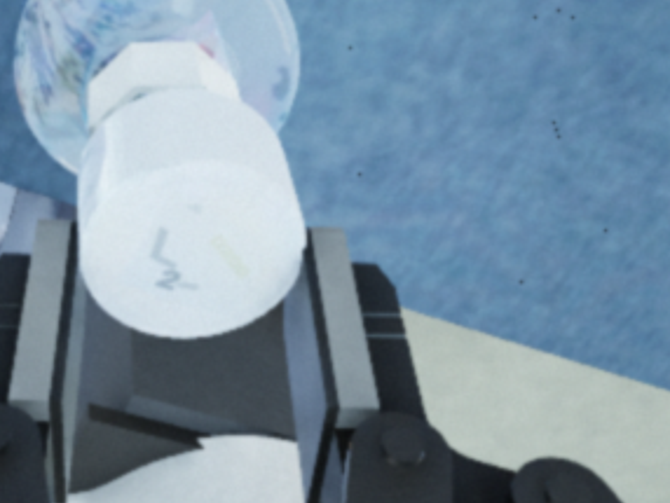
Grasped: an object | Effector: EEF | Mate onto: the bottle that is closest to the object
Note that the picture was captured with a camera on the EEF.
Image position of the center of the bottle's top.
[169, 157]
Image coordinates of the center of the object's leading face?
[181, 174]
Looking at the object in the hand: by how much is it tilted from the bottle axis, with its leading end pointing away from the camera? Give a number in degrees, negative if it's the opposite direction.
-5
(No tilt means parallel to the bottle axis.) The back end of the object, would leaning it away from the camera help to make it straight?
No
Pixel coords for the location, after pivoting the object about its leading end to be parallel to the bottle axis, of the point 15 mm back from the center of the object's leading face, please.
[187, 224]
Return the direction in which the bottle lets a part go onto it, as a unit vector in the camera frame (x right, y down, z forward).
[-0.06, -0.54, 0.84]
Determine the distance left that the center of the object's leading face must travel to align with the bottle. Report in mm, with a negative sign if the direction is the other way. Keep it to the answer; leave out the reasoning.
2
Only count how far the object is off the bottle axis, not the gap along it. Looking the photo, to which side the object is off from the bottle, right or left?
Right
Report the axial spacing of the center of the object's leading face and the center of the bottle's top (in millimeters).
5
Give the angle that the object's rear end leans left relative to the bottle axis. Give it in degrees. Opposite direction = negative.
-1
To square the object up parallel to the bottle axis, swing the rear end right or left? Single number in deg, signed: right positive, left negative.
-1
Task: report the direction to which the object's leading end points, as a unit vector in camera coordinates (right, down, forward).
[-0.08, -0.62, 0.78]
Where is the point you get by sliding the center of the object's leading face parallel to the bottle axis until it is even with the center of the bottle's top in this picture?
[179, 159]
